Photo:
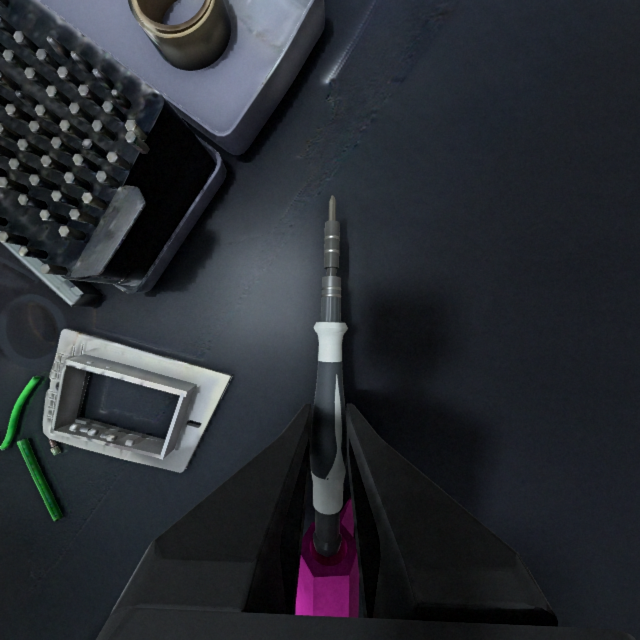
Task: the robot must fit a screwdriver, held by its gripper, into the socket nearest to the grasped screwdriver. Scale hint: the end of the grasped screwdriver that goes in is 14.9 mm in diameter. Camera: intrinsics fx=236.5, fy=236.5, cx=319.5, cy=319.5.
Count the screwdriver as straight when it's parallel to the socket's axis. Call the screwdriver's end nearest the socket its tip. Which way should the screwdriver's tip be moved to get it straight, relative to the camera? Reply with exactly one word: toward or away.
away
